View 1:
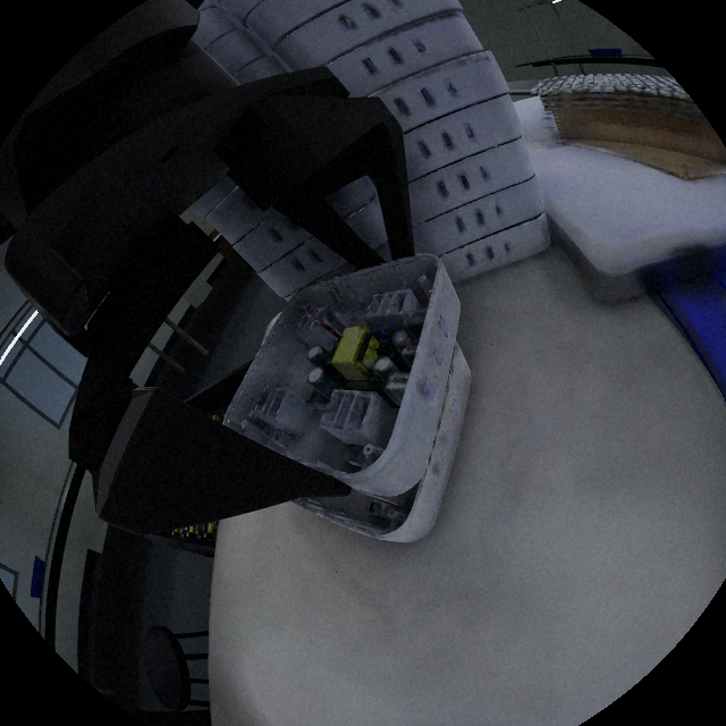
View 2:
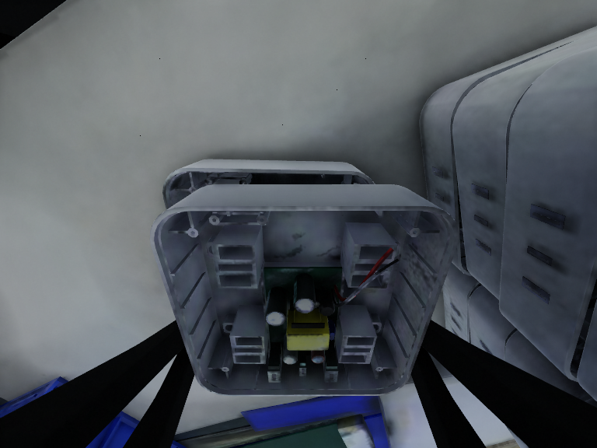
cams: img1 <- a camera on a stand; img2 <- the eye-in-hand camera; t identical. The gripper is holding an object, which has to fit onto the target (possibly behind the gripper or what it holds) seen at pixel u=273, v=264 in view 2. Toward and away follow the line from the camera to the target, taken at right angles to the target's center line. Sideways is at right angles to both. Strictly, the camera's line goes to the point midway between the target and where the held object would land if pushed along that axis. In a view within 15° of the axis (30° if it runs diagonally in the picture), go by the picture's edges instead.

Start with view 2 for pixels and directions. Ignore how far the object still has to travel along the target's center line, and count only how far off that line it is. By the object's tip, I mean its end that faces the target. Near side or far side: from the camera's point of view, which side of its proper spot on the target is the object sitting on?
Far side
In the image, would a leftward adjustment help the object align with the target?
Yes
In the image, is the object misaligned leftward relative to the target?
No
